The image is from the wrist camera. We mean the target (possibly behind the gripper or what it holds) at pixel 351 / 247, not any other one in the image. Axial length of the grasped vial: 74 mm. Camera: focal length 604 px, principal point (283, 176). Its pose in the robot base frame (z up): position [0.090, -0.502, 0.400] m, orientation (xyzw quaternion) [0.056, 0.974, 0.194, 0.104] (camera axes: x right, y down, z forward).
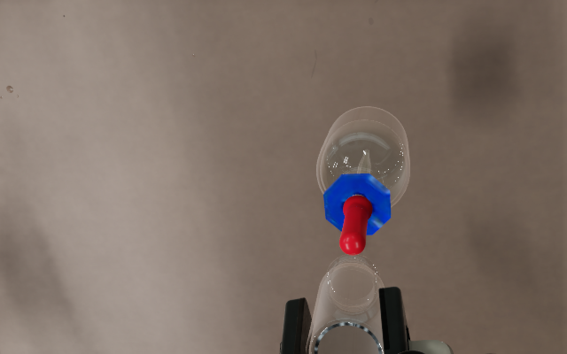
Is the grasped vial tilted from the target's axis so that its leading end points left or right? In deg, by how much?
1° left
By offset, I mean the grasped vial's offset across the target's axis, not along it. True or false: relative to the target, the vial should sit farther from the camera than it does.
True
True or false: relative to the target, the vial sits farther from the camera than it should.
False
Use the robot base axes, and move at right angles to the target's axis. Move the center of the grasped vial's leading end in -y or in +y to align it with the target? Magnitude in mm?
1.5 mm +y
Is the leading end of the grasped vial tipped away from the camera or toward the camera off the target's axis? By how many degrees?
13° away
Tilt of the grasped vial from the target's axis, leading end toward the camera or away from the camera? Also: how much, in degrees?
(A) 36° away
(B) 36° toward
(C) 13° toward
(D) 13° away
D
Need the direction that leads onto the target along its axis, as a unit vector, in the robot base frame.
[0.00, 0.00, -1.00]
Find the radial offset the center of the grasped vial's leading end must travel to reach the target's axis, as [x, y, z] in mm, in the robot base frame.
[3.0, 1.5, 0.0]
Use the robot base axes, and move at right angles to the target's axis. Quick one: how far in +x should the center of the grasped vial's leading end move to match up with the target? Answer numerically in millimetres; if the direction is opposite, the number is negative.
3.0
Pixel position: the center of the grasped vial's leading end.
(352, 279)
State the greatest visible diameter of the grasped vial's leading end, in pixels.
55
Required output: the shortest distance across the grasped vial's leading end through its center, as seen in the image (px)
51
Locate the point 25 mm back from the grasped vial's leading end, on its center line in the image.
(351, 300)
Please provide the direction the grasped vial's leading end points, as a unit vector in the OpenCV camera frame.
[0.13, -0.17, 0.98]
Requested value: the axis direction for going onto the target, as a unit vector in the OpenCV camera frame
[0.18, -0.39, 0.90]
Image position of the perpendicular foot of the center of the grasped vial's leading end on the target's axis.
(346, 282)
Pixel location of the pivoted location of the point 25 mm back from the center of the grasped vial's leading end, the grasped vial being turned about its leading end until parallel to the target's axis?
(347, 313)
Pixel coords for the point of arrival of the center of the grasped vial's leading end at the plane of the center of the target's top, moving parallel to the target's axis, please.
(357, 244)
